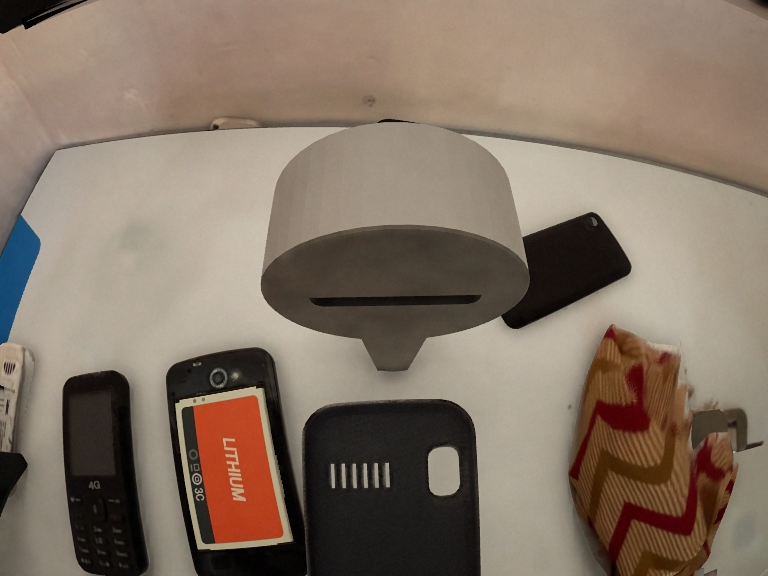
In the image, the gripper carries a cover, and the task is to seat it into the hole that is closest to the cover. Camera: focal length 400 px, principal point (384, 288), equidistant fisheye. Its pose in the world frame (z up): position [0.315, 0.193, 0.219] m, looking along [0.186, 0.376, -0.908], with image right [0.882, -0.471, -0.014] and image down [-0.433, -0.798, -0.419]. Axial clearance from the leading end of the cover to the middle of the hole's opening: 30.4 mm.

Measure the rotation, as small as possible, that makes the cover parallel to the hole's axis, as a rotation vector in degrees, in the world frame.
[-4, 2, -1]
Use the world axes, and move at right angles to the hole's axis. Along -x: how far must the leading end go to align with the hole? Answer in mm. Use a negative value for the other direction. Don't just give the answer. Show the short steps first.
Move right ≈ 3.4 mm, along [0.89, -0.46, 0.01]
Move farther from the camera ≈ -6.7 mm, along [0.01, 0.00, -1.00]
x: 3.4 × 0.89 + -6.7 × 0.01 = 3.0 mm
Answer: -3.0
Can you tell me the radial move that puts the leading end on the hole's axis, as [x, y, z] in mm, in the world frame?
[2.9, -1.5, 6.7]
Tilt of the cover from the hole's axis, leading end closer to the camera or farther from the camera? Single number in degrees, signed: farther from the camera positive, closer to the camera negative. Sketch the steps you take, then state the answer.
If it were straight, the cover would be seen about 81° from end-on
It's seen about 86° from end-on
Its rear end leans 86 - 81 = 5° farther from the camera, so its leading end points closer to the camera
Answer: -5
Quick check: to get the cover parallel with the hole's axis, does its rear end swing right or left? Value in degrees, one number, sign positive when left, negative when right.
1
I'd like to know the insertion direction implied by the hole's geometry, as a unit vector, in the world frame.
[0.46, 0.89, 0.00]
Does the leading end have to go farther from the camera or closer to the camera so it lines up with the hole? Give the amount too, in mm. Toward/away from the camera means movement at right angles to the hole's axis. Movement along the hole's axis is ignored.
Closer, 6.7 mm
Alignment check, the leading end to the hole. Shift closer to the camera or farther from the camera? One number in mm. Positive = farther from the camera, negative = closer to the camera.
-6.7
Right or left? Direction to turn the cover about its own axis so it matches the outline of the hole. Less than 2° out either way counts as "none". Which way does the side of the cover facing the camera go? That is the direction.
none
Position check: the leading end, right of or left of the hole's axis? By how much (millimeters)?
Left, 3.4 mm
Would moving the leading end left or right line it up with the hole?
Right
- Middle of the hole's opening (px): (395, 301)
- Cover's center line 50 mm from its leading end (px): (393, 556)
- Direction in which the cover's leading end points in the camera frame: [-0.04, -0.94, 0.34]
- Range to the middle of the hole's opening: 12.7 cm
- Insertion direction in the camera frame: [-0.01, -0.91, 0.42]
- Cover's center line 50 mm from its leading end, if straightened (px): (389, 559)
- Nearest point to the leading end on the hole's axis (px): (398, 396)
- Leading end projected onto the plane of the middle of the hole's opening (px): (385, 309)
